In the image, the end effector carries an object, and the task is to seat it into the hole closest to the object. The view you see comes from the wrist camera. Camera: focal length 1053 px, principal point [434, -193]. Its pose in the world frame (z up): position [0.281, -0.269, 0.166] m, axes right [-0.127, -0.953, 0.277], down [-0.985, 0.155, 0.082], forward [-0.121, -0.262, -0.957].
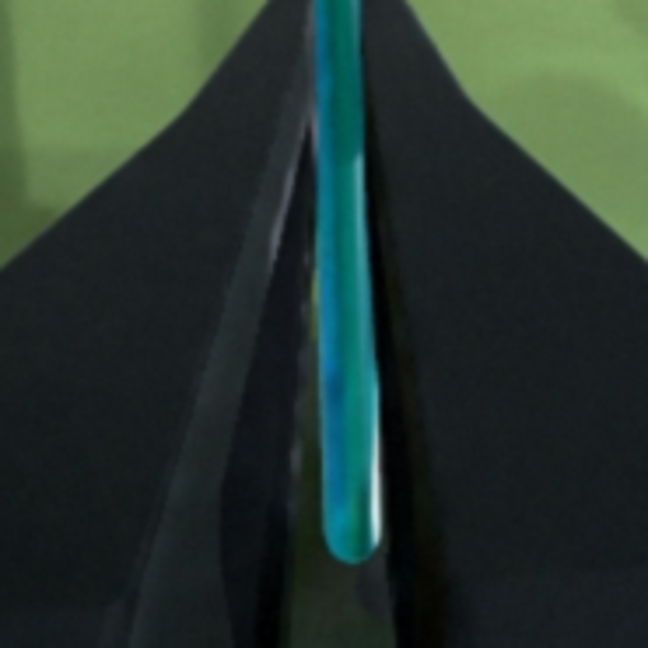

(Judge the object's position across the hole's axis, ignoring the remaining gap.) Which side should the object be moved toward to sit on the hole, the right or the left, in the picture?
right
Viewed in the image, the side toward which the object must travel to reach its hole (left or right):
Right
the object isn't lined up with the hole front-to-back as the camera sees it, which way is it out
back, away from the camera
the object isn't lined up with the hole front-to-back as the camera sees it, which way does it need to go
forward, toward the camera
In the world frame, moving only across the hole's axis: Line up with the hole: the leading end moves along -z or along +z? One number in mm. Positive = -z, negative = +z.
-4.8
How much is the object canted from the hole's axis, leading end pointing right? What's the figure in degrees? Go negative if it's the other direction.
-6
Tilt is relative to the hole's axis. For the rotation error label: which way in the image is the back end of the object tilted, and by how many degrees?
Right, 6°
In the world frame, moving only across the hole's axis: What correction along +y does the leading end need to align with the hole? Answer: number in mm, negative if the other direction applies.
-2.8
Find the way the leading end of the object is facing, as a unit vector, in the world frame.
[-0.99, 0.11, -0.03]
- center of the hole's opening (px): [387, 585]
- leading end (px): [352, 540]
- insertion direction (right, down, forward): [0.13, 0.98, 0.12]
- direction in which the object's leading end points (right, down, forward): [0.01, 0.99, 0.12]
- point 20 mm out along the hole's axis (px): [363, 423]
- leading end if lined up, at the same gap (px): [384, 564]
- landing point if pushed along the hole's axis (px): [355, 560]
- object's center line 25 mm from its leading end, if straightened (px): [322, 341]
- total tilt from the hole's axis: 7 degrees
